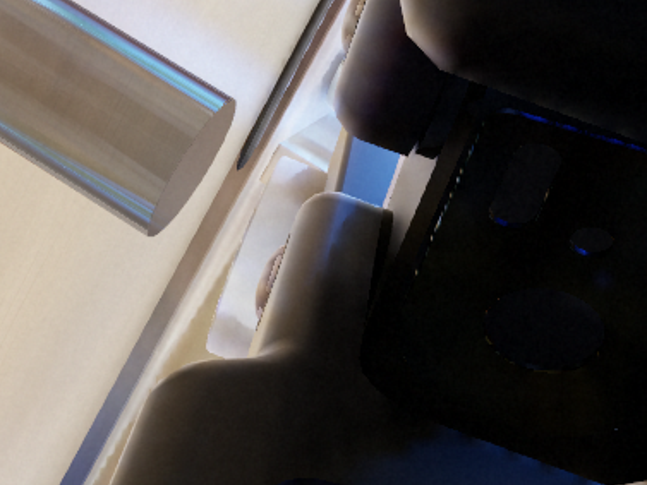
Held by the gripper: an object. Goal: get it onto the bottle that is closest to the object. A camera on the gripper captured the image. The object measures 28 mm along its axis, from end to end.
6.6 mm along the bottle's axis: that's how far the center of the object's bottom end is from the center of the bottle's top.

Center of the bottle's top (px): (193, 168)
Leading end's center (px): (245, 252)
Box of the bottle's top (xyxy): [148, 97, 237, 237]
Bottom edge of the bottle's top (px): (149, 239)
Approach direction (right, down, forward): [-0.85, -0.49, 0.20]
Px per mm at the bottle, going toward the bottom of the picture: 12.4
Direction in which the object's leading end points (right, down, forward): [-0.93, -0.35, 0.13]
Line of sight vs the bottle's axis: 80 degrees
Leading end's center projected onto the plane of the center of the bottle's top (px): (179, 210)
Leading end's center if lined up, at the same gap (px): (261, 210)
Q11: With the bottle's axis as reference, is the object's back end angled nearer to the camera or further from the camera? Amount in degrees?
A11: 3 degrees further
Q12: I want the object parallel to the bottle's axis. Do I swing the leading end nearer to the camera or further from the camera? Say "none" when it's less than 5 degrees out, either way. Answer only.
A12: none
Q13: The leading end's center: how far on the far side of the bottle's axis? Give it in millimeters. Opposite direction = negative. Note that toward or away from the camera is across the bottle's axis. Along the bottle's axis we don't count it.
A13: 4.8
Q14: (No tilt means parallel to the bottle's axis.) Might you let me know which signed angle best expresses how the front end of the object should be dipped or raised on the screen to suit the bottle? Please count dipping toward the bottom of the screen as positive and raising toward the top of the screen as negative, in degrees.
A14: -10°
